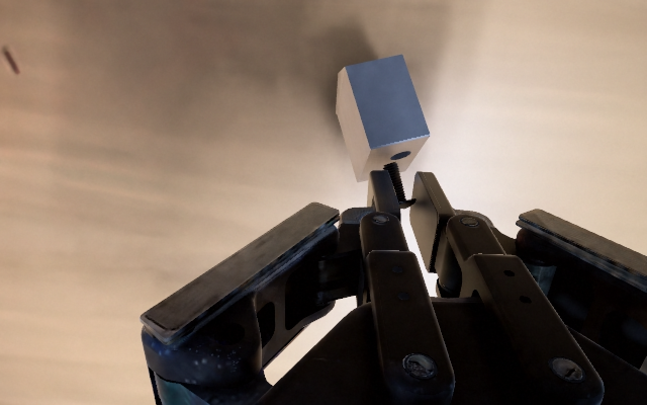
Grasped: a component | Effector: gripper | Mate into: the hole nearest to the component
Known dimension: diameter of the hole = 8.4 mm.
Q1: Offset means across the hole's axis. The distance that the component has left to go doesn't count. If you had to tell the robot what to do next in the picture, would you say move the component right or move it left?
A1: I'd say move it right.
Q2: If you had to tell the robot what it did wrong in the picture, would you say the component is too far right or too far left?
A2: I'd say it's too far left.
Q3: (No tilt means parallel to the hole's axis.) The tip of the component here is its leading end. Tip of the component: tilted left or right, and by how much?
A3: Right by 4°
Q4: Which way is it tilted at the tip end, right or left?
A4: right
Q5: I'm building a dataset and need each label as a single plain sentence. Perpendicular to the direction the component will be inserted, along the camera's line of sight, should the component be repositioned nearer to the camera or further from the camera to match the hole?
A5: It should be repositioned further from the camera.
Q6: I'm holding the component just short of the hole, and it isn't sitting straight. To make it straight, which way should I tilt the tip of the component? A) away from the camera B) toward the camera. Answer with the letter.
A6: A
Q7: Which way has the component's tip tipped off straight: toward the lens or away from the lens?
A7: Toward the lens, by 12°.
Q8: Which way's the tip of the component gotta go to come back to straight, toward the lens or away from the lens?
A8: Away
